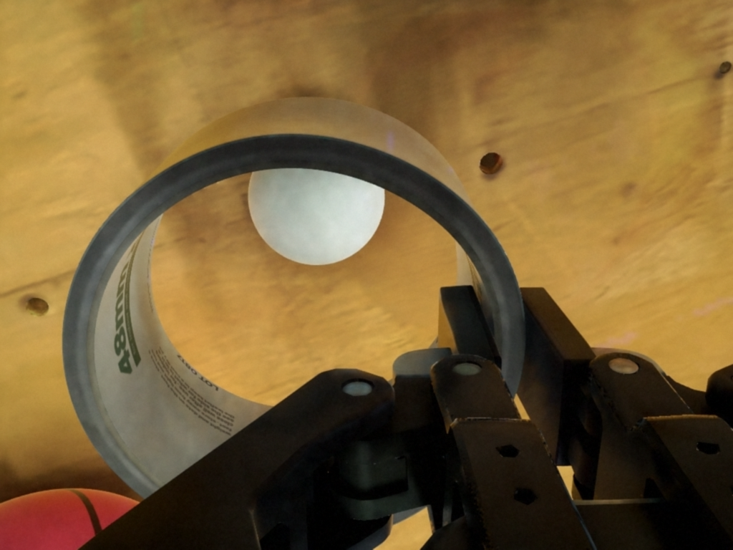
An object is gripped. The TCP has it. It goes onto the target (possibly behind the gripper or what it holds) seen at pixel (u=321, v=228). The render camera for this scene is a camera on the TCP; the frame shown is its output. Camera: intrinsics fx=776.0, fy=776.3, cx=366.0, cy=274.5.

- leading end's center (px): (302, 273)
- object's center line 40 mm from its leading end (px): (292, 340)
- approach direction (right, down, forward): [-0.12, -0.53, 0.84]
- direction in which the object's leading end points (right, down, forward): [-0.03, -0.35, 0.94]
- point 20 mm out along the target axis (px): (326, 267)
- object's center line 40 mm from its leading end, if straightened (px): (311, 373)
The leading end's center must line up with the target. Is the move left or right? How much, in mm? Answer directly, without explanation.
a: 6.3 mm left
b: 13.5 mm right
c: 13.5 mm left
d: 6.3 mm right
d
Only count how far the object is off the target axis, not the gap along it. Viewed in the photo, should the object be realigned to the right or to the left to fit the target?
Right
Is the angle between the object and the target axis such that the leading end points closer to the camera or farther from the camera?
farther
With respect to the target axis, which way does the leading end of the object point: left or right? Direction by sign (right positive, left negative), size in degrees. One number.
4
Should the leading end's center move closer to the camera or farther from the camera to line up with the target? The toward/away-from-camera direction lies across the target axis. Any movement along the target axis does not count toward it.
closer
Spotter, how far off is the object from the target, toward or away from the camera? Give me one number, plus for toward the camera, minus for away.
-2.9 mm
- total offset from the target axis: 6.9 mm
